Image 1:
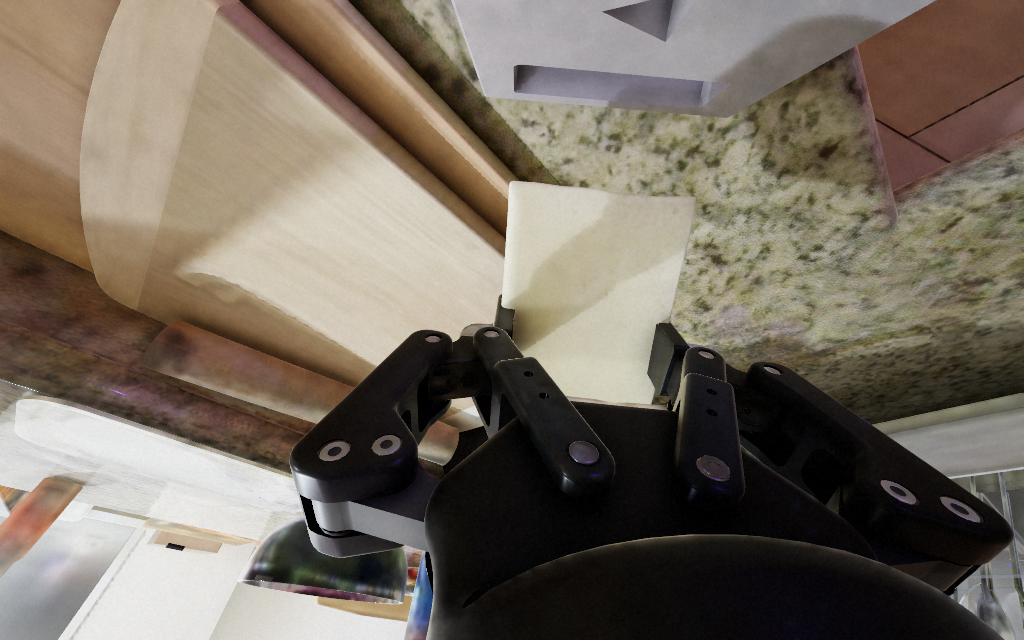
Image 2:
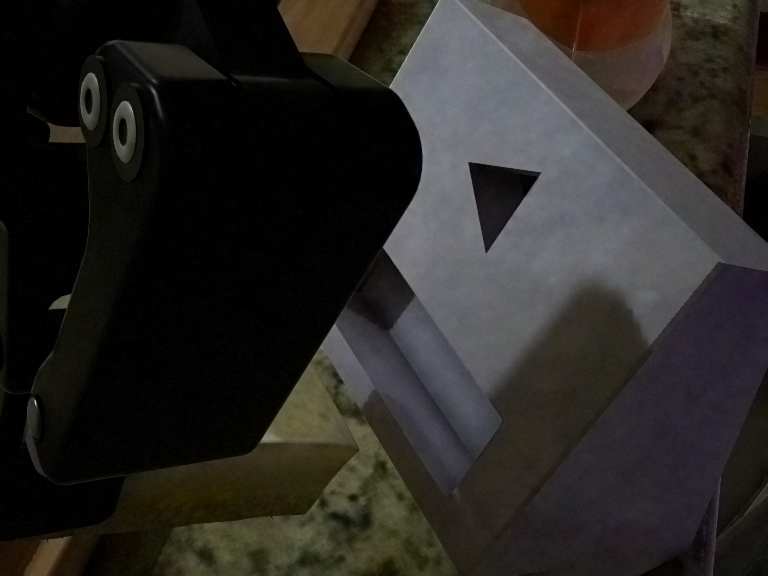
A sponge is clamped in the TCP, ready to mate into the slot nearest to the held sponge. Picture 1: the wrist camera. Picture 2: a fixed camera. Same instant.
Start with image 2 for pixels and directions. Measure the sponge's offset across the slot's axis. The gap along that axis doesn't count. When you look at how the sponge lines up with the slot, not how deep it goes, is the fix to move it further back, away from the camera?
No
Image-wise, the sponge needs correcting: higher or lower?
Higher
